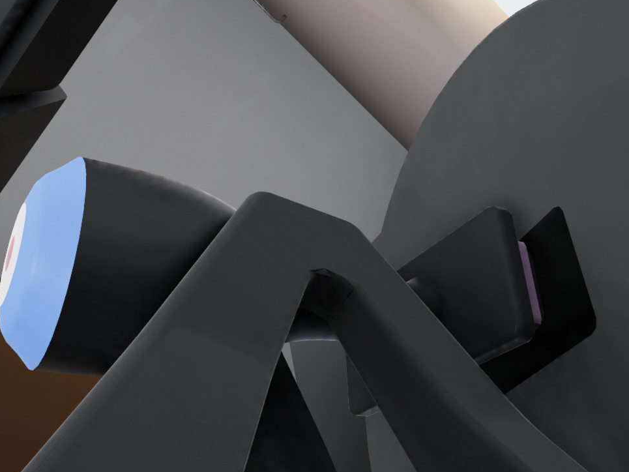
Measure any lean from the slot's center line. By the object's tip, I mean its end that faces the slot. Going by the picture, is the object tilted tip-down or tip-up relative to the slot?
tip-down
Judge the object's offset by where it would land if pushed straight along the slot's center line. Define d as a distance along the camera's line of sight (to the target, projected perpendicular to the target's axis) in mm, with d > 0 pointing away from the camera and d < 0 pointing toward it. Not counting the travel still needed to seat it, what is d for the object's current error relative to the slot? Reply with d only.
2.7
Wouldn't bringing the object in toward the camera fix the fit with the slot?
Yes
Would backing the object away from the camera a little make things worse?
Yes
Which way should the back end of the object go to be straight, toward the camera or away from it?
Away from the camera, by 8.9°.
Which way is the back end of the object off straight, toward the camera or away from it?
Toward the camera, by 8.9°.
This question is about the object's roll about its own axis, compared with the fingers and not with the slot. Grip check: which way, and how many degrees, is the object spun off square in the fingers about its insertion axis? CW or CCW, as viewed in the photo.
CW 20.1°
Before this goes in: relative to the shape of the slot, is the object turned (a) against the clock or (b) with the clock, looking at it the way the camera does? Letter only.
b
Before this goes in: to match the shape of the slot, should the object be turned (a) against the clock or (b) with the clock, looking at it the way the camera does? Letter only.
a
